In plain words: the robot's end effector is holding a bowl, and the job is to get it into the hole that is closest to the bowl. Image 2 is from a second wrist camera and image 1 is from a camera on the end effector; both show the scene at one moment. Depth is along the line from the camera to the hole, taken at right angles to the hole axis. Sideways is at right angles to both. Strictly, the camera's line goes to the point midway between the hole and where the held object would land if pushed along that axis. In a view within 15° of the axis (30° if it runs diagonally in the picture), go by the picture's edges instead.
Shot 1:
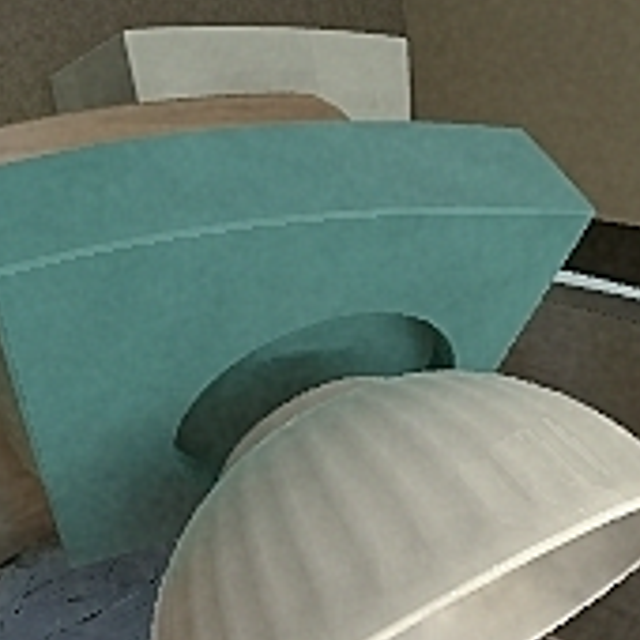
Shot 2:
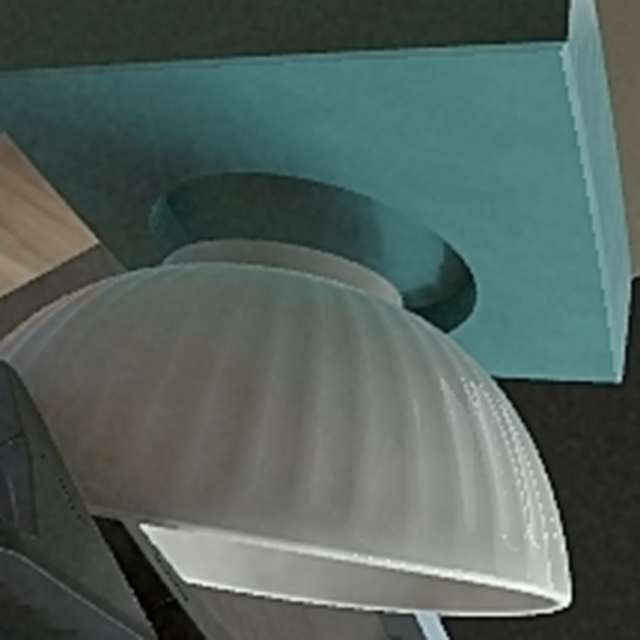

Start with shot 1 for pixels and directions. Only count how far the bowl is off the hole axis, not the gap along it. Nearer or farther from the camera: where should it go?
nearer

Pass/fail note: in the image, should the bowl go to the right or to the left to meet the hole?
To the right

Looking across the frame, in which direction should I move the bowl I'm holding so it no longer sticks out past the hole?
To the right.

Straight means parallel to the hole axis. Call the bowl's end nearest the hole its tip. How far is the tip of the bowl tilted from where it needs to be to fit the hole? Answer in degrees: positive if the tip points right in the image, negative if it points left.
-7°
